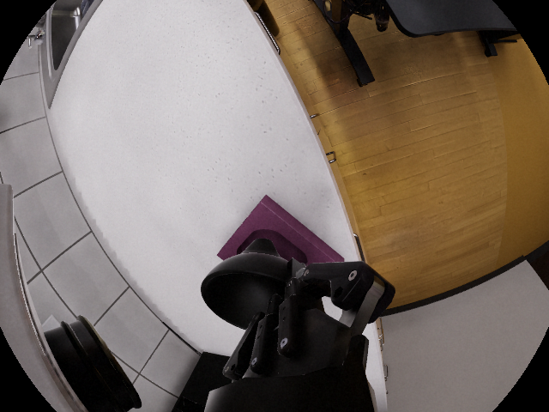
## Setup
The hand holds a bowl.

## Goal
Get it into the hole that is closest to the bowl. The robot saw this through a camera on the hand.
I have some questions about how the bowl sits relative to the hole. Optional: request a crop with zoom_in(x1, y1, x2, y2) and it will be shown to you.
zoom_in(190, 160, 340, 310)
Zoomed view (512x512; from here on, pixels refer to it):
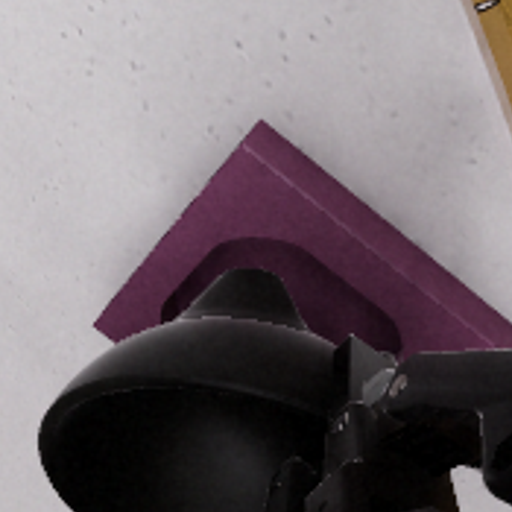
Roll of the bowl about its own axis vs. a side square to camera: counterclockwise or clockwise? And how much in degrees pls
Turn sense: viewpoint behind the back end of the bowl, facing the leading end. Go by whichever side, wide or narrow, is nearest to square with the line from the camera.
clockwise, 27°
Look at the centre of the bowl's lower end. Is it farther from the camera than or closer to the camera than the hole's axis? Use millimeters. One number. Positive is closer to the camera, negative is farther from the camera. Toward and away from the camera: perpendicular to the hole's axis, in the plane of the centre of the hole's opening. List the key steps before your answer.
Leading end at (269, 364), hole at (276, 344)
Gap along the axis ≈ 14.7 mm
Pushed straight in, it lands at (280, 338)
Its miss has a component of 6.5 px closer to the camera
Scale that way ≈ 1.93 px/mm
Offset = 6.5 / 1.93 = 3.4 mm
Answer: +3.4
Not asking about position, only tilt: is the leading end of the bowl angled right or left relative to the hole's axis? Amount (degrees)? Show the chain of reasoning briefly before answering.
Leading end at (269, 364)
50 mm back along its center line: (238, 480)
If it were straight, that would be at (225, 471)
The difference has a component of 16.0 px right
At about 3.29 px/mm, that's 16.0 / 3.29 = 4.9 mm
Its back end leans asin(4.9 / 50) = 6° that way, so its leading end points left
Answer: left, 6°
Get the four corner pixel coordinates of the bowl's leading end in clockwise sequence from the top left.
(134, 356), (245, 248), (417, 368), (287, 451)
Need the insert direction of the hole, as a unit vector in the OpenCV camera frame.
[0.25, -0.43, 0.87]
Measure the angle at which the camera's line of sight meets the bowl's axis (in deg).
49°
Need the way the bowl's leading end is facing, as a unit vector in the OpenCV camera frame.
[0.17, -0.50, 0.85]
